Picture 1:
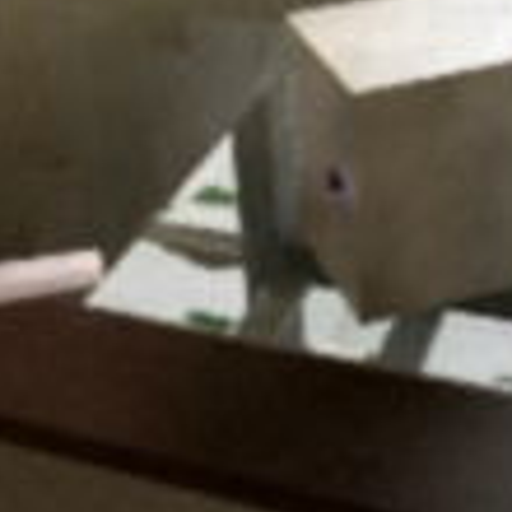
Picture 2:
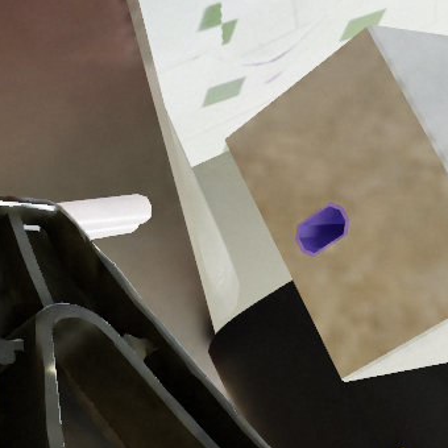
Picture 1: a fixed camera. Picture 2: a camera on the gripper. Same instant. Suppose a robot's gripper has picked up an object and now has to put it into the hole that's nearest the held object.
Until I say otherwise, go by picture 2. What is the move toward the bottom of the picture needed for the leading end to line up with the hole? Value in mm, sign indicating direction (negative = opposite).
2.8

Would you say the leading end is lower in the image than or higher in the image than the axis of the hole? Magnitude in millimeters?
higher, 2.8 mm

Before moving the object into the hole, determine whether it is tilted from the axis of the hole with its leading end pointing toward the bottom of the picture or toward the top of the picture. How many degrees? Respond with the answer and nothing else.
up, 4°

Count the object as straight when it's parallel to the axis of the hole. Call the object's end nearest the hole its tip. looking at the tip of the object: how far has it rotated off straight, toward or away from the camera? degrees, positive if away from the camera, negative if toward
+2°

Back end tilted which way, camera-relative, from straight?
Toward the camera.

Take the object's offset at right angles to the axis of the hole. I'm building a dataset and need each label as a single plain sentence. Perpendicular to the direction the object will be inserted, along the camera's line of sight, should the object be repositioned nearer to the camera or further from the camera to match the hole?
It should be repositioned nearer to the camera.

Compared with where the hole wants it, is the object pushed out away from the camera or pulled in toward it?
Pushed out
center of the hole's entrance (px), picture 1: (337, 188)
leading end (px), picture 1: (100, 266)
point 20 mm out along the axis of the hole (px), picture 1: (190, 221)
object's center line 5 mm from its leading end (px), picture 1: (60, 273)
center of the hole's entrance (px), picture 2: (321, 229)
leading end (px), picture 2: (134, 213)
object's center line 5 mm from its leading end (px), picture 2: (104, 217)
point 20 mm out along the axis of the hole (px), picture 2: (220, 234)
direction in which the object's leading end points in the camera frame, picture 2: [0.70, -0.09, 0.71]
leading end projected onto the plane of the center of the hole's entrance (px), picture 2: (307, 208)
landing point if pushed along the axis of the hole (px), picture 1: (339, 211)
